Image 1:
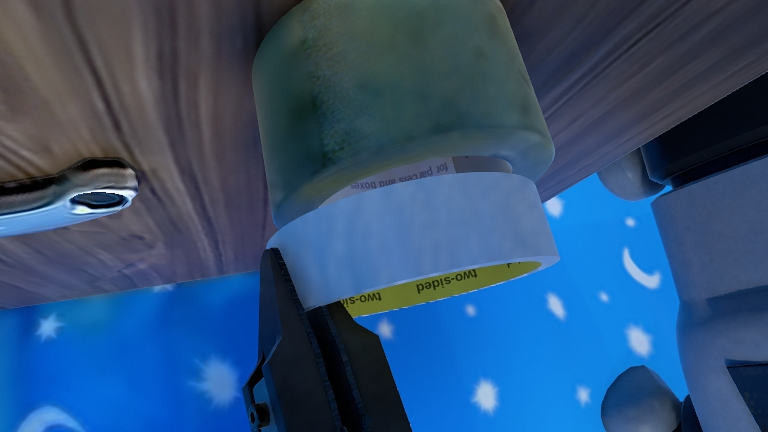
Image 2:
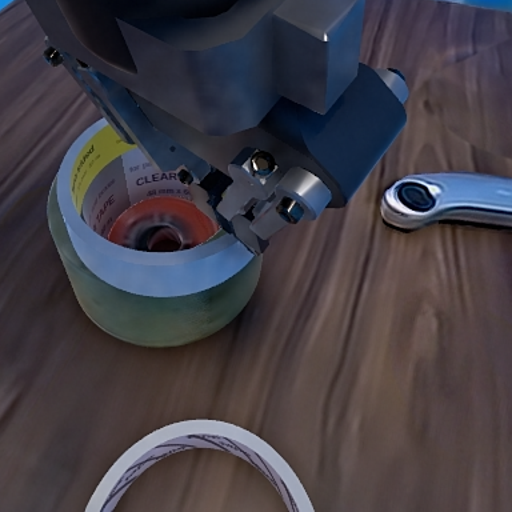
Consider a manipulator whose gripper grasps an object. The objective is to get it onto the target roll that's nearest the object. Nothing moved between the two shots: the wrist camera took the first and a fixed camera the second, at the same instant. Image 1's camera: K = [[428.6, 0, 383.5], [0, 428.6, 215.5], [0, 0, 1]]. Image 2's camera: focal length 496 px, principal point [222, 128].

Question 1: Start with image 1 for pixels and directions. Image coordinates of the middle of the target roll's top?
[414, 201]
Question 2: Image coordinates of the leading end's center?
[402, 228]
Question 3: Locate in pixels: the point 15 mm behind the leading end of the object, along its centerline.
[411, 269]
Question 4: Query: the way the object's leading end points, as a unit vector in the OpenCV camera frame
[-0.21, -0.94, 0.28]
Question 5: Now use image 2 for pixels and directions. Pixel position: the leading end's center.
[170, 203]
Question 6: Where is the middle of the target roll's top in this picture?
[160, 187]
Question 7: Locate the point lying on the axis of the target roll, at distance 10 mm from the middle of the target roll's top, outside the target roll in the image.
[158, 174]
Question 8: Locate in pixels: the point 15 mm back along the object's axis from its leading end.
[168, 182]
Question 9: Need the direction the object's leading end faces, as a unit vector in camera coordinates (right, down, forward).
[-0.01, 0.72, 0.69]
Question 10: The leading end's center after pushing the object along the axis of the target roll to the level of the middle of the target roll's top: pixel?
[172, 222]
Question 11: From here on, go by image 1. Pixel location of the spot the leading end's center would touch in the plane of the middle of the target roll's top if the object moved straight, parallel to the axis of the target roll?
[392, 188]
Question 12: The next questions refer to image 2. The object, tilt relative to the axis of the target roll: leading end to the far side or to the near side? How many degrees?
0.2 degrees to the far side
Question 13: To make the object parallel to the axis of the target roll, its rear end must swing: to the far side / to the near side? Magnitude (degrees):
0.2 degrees to the far side
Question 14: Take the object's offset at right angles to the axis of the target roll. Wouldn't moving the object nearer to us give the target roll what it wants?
No
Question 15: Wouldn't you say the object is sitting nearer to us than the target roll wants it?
Yes
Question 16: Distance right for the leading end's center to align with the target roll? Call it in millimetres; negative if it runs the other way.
-4
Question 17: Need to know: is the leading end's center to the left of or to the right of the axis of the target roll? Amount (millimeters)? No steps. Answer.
4 mm right
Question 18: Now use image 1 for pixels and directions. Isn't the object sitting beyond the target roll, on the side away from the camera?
No
